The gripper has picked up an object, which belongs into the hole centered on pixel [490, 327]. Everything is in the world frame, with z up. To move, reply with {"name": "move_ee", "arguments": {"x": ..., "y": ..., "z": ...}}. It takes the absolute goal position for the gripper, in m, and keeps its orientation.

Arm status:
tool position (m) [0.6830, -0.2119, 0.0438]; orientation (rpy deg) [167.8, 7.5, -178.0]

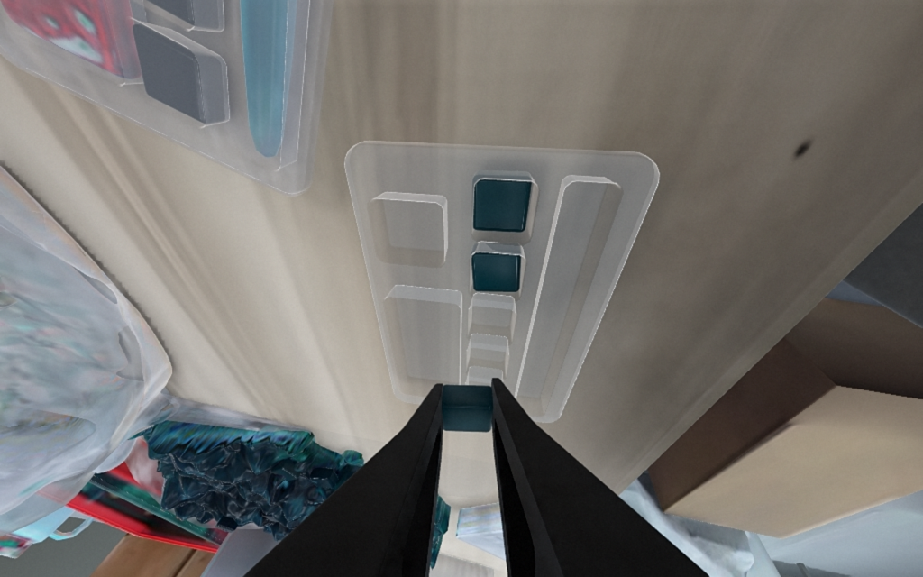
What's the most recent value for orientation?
[167.8, 7.5, -178.0]

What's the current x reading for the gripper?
0.6830

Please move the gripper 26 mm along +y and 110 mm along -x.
{"name": "move_ee", "arguments": {"x": 0.5730, "y": -0.1859, "z": 0.0438}}

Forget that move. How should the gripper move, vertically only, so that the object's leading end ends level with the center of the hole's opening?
{"name": "move_ee", "arguments": {"x": 0.6830, "y": -0.2119, "z": 0.0136}}
